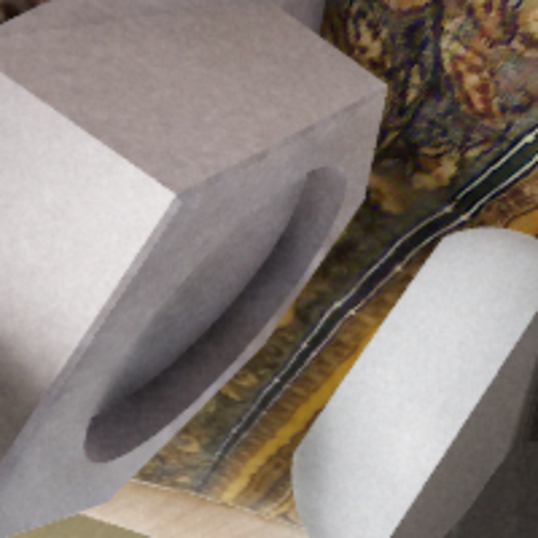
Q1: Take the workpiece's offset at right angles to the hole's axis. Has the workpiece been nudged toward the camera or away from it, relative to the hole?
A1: Toward it

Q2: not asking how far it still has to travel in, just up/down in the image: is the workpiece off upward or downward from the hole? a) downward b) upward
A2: b

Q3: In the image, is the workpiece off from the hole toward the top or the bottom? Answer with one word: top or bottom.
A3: top
